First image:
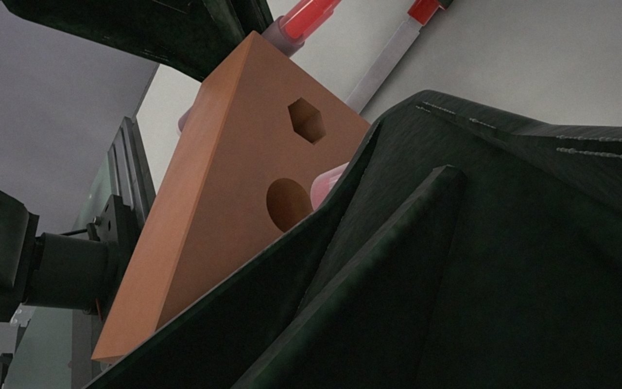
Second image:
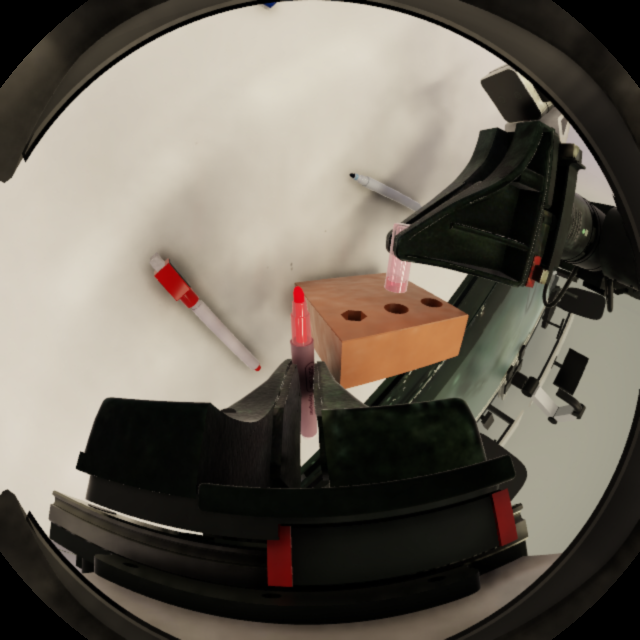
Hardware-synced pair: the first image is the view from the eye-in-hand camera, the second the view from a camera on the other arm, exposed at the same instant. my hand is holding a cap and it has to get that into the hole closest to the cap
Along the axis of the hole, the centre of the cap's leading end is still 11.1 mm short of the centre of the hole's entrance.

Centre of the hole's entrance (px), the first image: (290, 206)
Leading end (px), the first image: (332, 201)
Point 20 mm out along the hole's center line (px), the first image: (348, 179)
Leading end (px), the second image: (395, 288)
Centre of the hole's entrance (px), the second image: (396, 308)
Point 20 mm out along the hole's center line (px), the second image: (399, 276)
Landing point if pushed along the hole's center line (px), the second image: (393, 305)
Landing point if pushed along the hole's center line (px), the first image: (301, 214)
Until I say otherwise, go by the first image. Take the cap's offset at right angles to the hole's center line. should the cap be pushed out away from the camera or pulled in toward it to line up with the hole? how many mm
pulled in toward the camera, 2.4 mm
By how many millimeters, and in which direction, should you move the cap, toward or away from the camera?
2.4 mm toward the camera
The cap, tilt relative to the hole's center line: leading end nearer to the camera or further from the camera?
Further
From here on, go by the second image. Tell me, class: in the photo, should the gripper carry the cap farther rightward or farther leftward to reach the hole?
It should carry it farther rightward.
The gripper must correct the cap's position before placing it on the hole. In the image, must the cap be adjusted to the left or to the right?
To the right
